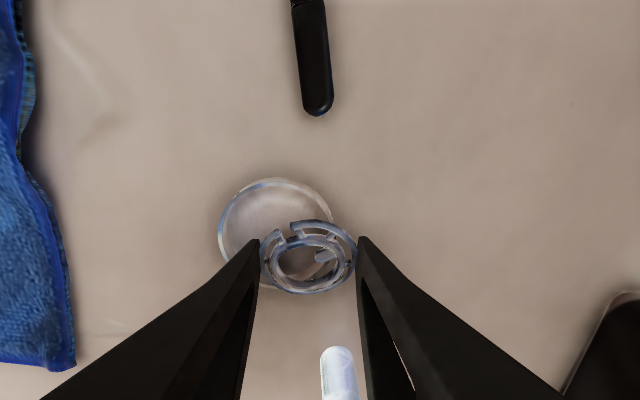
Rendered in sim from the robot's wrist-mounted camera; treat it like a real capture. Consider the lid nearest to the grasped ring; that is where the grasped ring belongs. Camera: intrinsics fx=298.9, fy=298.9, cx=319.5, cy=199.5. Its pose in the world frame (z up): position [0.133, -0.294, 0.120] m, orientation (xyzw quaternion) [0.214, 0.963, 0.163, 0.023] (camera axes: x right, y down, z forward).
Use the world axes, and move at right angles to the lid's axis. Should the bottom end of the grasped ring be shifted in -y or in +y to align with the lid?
-y

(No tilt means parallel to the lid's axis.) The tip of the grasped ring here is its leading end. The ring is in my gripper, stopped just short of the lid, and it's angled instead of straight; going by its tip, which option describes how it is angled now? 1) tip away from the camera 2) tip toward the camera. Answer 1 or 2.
2

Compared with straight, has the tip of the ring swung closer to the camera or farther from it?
closer

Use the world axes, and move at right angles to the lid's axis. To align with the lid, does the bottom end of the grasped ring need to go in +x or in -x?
+x

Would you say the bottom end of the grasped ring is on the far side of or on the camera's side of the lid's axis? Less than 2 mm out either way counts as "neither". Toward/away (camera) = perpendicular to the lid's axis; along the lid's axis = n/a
Far side

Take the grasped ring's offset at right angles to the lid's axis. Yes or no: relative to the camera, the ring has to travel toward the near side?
Yes

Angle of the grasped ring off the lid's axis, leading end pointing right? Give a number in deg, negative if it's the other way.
-1.8

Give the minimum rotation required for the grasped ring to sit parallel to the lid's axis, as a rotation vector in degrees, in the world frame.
[14, -7, 0]

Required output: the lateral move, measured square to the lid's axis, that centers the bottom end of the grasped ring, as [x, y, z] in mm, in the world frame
[8.8, -9.2, 0.0]

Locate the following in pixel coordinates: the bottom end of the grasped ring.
(306, 257)

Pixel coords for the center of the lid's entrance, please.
(277, 238)

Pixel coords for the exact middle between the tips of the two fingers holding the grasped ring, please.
(308, 249)

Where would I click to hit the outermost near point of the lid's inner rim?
(283, 186)

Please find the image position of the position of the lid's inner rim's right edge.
(331, 245)

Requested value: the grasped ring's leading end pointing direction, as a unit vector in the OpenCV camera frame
[-0.01, -0.58, 0.82]

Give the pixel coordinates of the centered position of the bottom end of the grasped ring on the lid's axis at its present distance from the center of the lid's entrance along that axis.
(275, 247)

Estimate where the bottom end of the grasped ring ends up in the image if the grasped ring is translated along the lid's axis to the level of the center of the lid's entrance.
(306, 248)

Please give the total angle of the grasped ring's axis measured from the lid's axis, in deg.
16.2°
